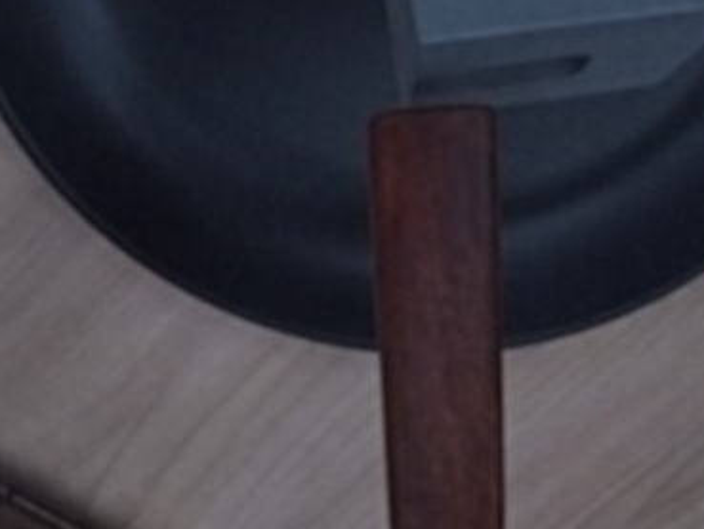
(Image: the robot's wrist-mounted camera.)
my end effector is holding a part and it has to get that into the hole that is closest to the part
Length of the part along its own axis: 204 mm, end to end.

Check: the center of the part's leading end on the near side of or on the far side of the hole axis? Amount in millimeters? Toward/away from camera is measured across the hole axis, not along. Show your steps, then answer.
Leading end at (429, 111), hole at (520, 73)
Gap along the axis ≈ 5.2 mm
Pushed straight in, it lands at (424, 73)
Its miss has a component of 16.0 px to the near side
Scale that way ≈ 1.65 px/mm
Offset = 16.0 / 1.65 = 9.7 mm
Answer: near side, 9.7 mm

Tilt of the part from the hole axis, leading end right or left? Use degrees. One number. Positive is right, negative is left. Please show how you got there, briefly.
Leading end at (429, 111)
50 mm back along its center line: (444, 490)
If it were straight, that would be at (486, 484)
The difference has a component of 41.3 px left
At about 7.74 px/mm, that's 41.3 / 7.74 = 5.3 mm
Its tail end leans asin(5.3 / 50) = 6° that way, so its leading end points right
Answer: 6

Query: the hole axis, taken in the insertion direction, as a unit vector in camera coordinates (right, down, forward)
[-0.14, -0.97, 0.21]

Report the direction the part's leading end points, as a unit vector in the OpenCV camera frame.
[-0.03, -0.97, 0.23]

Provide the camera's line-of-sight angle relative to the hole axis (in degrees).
77 deg
